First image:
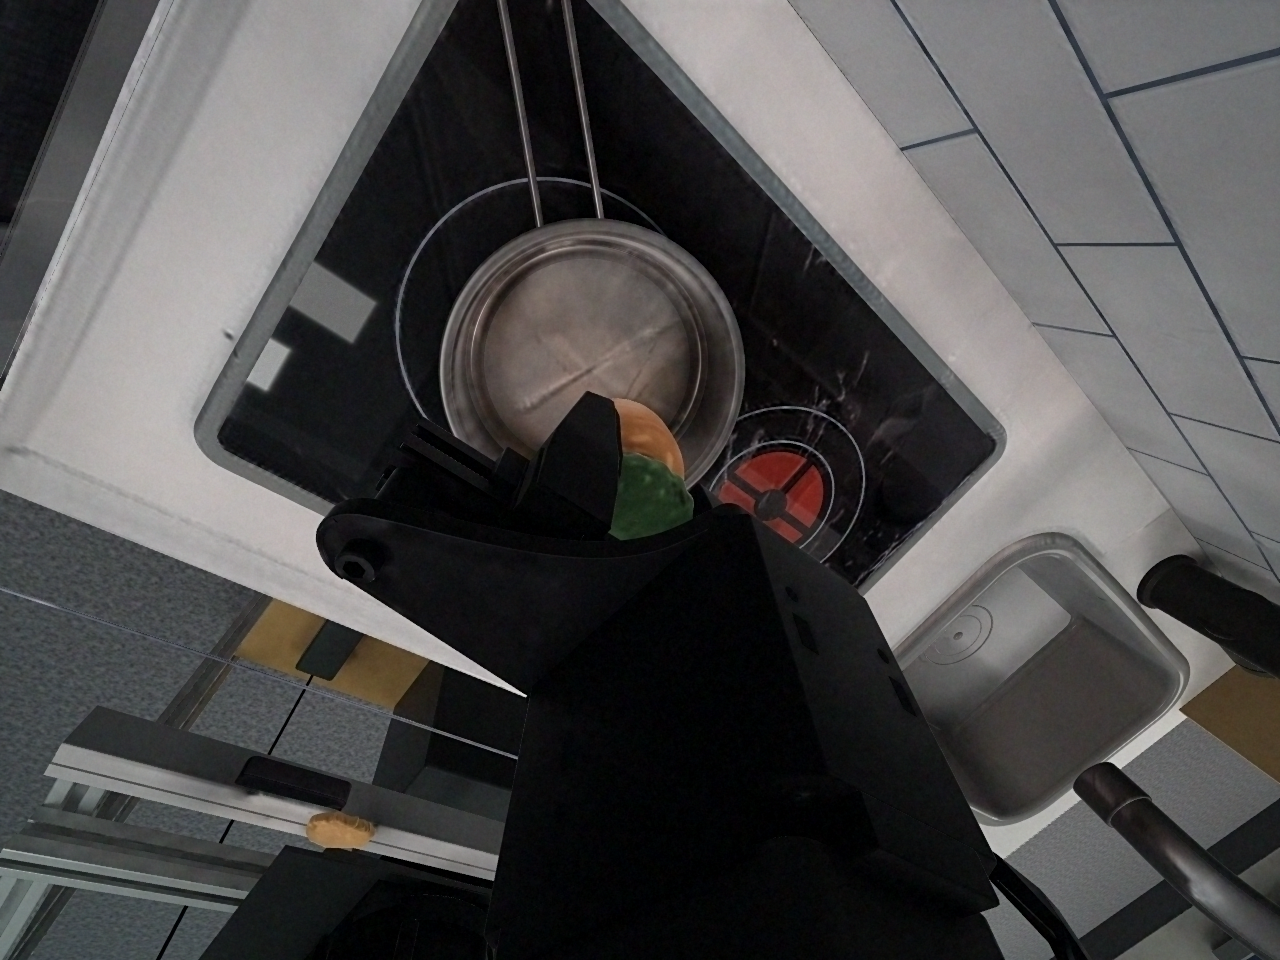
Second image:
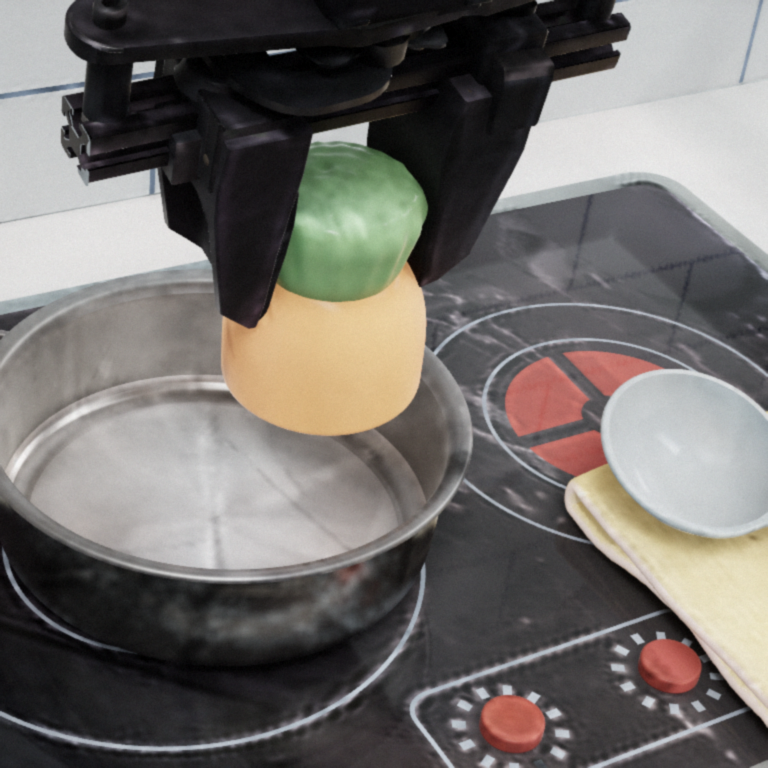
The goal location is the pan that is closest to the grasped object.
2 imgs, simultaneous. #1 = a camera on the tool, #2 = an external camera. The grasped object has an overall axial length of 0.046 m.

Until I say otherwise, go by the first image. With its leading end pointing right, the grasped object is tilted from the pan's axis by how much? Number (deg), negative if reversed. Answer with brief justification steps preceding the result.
Leading end at (615, 457)
30 mm back along its center line: (626, 500)
If it were straight, that would be at (632, 501)
The difference has a component of 5.1 px left
At about 3.92 px/mm, that's 5.1 / 3.92 = 1.3 mm
Its back end leans asin(1.3 / 30) = 2° that way, so its leading end points right
Final answer: 2
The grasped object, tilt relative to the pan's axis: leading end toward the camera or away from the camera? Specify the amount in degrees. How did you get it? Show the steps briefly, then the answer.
If it were straight, the grasped object would be seen about 24° from end-on
It's seen about 22° from end-on
Its back end leans 24 - 22 = 2° toward the camera, so its leading end points away from the camera
Final answer: away, 2°
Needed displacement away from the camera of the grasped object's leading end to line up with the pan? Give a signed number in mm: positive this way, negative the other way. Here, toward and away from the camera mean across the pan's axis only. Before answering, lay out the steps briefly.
The first image: leading end at (615, 457), pan at (597, 389)
The second image: leading end at (320, 372), pan at (223, 412)
Let g be the gap along the axis, d the offset away from the first image's camera, and s the offset to the right in the first image
s ≈ -3.0 mm
In the first image it looks 21.0 mm out along the axis: 0.27 g + 0.96 d + 0.03 s = 21.0
In the second image it looks 9.0 mm out along the axis: 0.79 g - 0.03 d + 0.61 s = 9.0
Solving: g = 14.4 mm, d = 17.9 mm
Final answer: -17.9
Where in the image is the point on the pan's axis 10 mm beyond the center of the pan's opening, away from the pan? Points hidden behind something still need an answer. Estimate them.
(601, 397)
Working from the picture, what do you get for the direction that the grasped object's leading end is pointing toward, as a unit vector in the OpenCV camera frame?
[-0.13, -0.40, 0.91]
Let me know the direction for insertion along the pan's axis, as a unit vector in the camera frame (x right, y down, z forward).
[-0.19, -0.41, 0.89]
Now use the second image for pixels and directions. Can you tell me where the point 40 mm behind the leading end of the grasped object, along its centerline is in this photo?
(335, 194)
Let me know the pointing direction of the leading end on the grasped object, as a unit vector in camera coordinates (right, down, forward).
[-0.08, 0.77, 0.63]
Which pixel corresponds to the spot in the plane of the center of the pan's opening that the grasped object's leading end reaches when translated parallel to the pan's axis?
(313, 432)
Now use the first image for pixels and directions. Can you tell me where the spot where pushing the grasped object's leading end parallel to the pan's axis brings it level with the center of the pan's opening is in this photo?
(609, 441)
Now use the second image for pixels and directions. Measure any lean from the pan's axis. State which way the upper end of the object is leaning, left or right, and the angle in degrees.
Left, 2 degrees
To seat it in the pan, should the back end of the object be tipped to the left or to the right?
right
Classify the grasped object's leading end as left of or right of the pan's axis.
right
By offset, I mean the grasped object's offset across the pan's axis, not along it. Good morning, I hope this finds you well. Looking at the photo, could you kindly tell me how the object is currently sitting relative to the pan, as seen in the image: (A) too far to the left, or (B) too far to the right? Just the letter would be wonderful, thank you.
B
